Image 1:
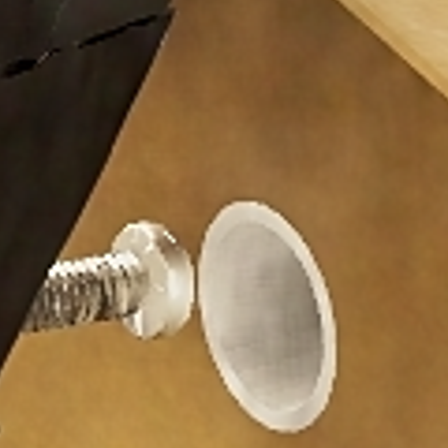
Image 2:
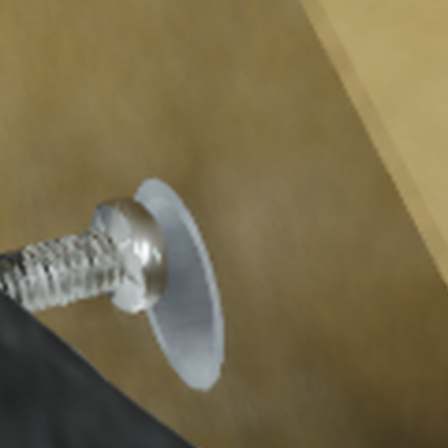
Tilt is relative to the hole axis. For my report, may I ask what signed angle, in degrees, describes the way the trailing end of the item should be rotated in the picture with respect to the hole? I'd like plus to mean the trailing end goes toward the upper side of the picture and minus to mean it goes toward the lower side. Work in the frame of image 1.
-5°
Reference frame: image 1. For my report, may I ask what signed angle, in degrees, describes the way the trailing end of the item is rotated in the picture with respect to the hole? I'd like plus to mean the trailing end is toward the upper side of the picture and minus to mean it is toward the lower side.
+5°
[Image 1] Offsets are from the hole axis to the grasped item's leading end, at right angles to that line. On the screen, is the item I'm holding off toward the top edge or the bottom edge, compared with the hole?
top
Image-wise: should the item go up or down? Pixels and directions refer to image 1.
Down
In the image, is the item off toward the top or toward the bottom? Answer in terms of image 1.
Top
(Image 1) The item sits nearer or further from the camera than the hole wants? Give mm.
Further, 4.5 mm.
